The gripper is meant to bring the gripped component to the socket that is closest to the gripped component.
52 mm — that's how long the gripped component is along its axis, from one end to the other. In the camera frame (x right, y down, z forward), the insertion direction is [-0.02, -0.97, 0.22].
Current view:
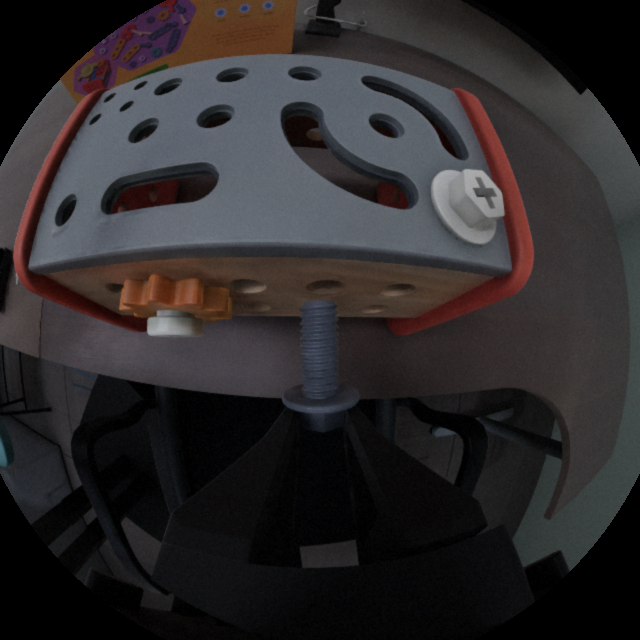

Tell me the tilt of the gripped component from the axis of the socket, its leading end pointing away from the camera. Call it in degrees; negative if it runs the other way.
-15
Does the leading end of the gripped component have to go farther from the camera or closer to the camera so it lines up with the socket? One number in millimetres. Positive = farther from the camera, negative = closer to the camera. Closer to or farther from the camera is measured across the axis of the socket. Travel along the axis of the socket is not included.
6
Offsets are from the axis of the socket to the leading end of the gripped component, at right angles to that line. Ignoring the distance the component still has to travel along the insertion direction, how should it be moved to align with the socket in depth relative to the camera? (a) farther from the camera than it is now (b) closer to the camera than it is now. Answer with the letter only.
a
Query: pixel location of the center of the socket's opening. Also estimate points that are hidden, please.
(325, 287)
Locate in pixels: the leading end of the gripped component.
(319, 301)
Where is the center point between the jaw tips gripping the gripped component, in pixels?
(320, 409)
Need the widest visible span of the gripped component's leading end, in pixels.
35
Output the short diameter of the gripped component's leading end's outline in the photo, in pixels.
2
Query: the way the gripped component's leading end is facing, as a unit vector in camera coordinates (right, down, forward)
[-0.02, -1.00, -0.03]
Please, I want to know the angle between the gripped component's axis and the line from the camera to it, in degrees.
87
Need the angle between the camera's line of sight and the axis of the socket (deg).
69
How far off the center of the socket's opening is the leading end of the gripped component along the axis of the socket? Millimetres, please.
8 mm
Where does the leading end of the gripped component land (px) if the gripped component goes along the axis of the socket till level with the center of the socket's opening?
(319, 282)
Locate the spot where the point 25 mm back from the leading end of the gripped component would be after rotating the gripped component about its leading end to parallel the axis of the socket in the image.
(321, 363)
